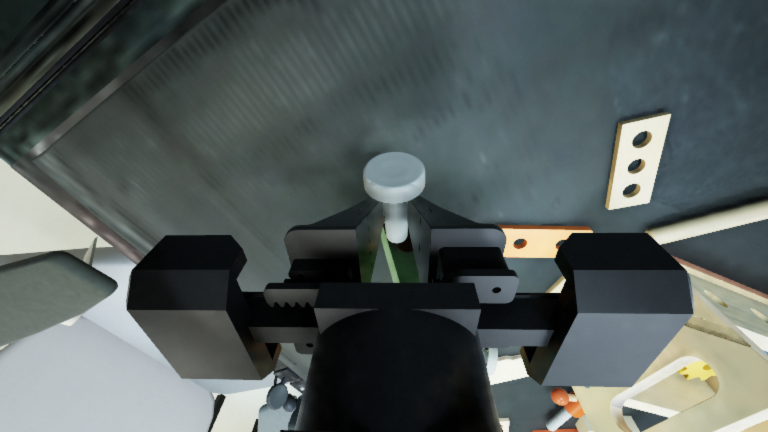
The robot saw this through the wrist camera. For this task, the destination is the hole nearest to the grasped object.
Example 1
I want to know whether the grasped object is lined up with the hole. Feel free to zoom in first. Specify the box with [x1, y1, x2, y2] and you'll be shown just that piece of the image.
[330, 150, 450, 270]
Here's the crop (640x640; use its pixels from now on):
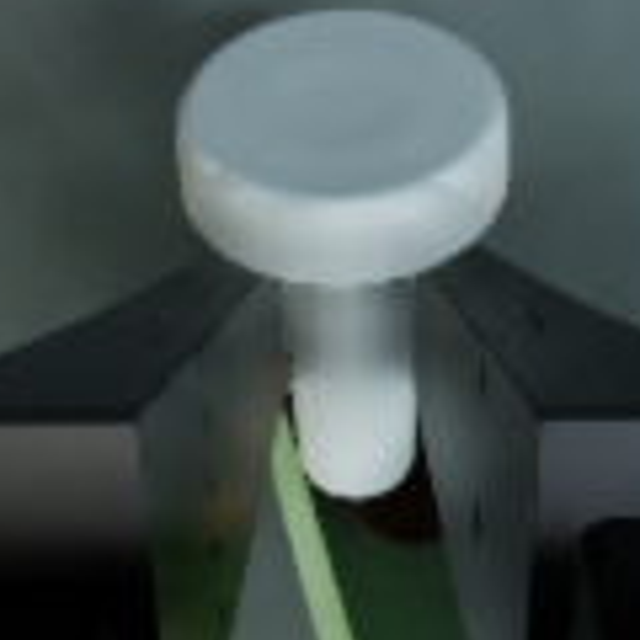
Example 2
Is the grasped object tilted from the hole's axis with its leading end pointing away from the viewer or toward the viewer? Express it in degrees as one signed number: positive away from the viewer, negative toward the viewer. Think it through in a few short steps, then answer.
If it were straight, the grasped object would be seen about 37° from end-on
It's seen about 40° from end-on
Its rear end leans 40 - 37 = 3° away from the viewer, so its leading end points toward the viewer
Answer: -3
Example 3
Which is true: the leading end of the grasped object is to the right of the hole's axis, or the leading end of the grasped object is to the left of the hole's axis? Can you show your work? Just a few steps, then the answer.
Leading end at (356, 455), hole at (412, 489)
Gap along the axis ≈ 5.2 mm
Pushed straight in, it lands at (357, 480)
Its miss has a component of 54.6 px to the left
Scale that way ≈ 8.09 px/mm
Offset = 54.6 / 8.09 = 6.7 mm
Answer: left
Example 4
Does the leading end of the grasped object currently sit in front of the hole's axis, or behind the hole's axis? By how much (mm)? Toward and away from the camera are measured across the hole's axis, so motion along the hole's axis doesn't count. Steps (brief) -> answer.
Leading end at (356, 455), hole at (412, 489)
Gap along the axis ≈ 5.2 mm
Pushed straight in, it lands at (357, 480)
Its miss has a component of 9.6 px away from the viewer
Scale that way ≈ 6.56 px/mm
Offset = 9.6 / 6.56 = 1.5 mm
Answer: behind, 1.5 mm
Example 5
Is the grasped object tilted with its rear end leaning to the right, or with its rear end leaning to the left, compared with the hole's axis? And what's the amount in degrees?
0 degrees
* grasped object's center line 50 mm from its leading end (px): (341, 133)
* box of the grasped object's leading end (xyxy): [300, 412, 413, 499]
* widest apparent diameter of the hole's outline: 128 px
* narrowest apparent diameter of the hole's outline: 103 px
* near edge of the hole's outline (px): (414, 542)
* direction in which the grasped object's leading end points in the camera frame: [0.06, 0.69, 0.72]
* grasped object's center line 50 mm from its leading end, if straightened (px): (345, 150)
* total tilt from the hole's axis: 3 degrees
